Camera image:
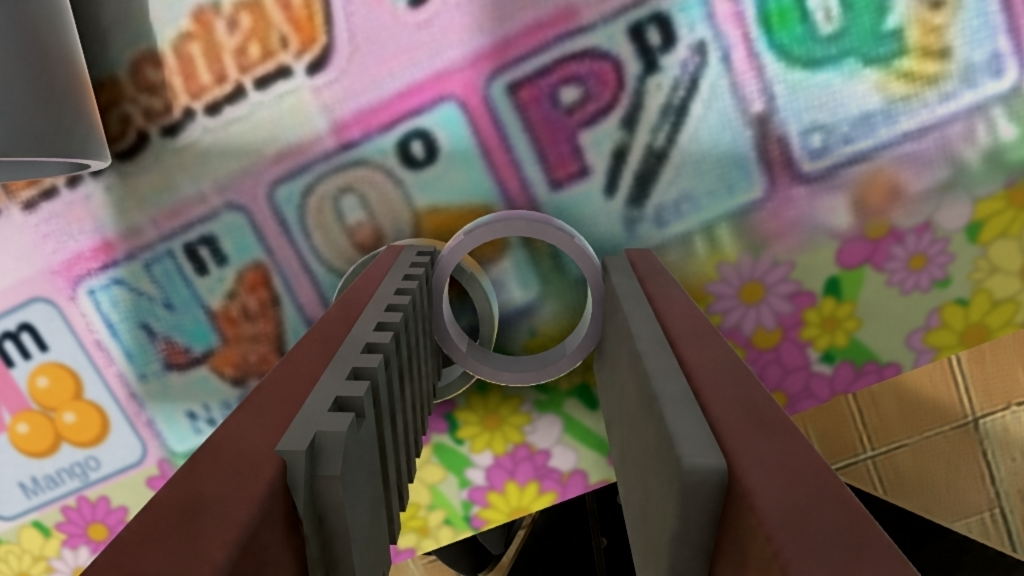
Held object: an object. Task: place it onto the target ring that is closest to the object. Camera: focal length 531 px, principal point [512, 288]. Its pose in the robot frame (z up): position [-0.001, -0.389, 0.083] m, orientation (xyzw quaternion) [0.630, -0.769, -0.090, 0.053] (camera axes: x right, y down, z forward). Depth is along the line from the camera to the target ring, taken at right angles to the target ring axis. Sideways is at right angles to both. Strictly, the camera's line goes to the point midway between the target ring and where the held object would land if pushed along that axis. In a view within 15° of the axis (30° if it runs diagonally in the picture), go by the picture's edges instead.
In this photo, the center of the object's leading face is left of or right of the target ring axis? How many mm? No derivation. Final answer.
Right, 11.4 mm
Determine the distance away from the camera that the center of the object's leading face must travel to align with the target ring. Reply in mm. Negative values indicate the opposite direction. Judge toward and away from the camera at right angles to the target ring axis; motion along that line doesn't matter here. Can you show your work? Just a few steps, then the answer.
Leading end at [517, 294], target ring at [411, 327]
Gap along the axis ≈ 2.1 mm
Pushed straight on, it lands at [518, 291]
Its miss has a component of 79.2 px towards the camera
Scale that way ≈ 6.68 px/mm
Offset = 79.2 / 6.68 = 11.9 mm
Answer: 11.9
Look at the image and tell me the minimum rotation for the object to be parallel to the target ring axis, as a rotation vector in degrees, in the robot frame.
[2, 9, 0]
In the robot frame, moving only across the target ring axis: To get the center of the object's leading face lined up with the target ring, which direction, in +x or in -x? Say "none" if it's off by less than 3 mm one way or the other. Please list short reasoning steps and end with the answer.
Move right ≈ -11.4 mm, along [-0.61, -0.79, 0.00]
Move away from the camera ≈ 11.8 mm, along [-0.79, 0.61, 0.00]
x: -11.4 × -0.61 + 11.8 × -0.79 = -2.4 mm
Answer: none
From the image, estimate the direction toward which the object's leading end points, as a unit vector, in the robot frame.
[0.16, -0.03, -0.99]
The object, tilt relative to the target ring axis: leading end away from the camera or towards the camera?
Towards
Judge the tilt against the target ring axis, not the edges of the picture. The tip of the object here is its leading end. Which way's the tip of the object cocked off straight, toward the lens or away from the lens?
Toward
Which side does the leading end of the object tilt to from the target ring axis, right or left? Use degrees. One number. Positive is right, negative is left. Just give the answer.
-4
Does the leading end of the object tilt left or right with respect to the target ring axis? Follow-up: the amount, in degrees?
Left, 4 deg
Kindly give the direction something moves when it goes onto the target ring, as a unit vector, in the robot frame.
[0.00, 0.00, -1.00]
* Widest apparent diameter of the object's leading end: 173 px
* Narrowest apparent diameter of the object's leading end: 160 px
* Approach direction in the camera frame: [0.03, -0.20, 0.98]
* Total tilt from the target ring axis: 9 deg
